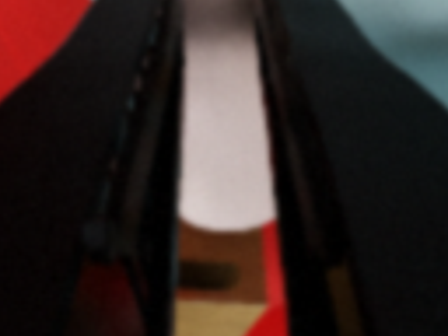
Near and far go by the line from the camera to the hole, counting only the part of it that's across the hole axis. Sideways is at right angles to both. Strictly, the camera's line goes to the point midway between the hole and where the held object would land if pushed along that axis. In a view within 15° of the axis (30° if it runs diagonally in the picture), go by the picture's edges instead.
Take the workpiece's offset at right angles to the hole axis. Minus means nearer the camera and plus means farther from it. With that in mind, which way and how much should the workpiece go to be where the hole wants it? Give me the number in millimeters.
-5.3 mm

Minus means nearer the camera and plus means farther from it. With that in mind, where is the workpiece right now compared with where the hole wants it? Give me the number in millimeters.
+5.3 mm

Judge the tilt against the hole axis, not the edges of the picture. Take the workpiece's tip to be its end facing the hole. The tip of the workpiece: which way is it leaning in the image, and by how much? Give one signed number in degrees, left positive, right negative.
-11°

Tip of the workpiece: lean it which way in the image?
Left

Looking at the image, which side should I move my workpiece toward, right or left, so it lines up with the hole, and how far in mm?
Left, 3.3 mm

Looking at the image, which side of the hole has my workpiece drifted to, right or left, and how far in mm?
Right, 3.3 mm

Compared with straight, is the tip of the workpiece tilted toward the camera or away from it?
The tip is tilted 11° away from the camera.
